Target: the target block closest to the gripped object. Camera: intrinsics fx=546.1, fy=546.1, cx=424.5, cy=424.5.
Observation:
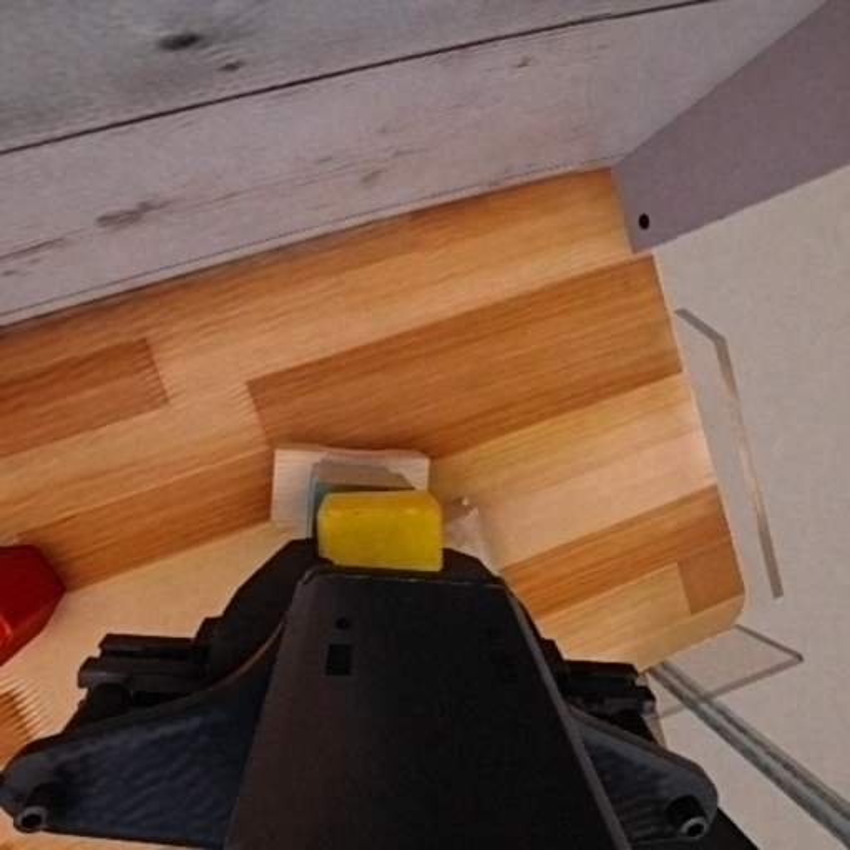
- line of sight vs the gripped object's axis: 14°
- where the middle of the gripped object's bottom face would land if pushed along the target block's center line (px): (376, 538)

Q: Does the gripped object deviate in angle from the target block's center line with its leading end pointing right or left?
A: right

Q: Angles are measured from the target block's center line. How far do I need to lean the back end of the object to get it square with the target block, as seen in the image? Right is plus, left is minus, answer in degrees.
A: 3°
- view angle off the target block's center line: 16°

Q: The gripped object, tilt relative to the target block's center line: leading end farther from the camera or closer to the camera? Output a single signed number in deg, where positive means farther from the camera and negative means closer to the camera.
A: 3
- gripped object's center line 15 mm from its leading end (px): (379, 556)
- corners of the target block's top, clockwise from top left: (314, 482), (419, 488), (410, 587), (306, 585)

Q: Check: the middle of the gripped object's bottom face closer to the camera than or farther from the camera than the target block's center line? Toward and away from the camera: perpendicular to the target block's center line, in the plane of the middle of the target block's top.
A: farther

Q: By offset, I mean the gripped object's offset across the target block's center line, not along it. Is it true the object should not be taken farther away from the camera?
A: Yes
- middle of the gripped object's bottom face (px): (378, 542)
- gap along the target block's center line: 4.5 mm

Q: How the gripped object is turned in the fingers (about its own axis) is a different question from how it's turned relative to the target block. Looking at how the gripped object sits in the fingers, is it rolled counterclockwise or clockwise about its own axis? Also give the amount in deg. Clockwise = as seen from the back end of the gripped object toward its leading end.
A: 7° counterclockwise

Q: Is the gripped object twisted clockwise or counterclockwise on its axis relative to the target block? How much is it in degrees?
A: 6° counterclockwise
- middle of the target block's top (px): (363, 536)
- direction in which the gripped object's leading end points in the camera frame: [-0.11, -0.03, 0.99]
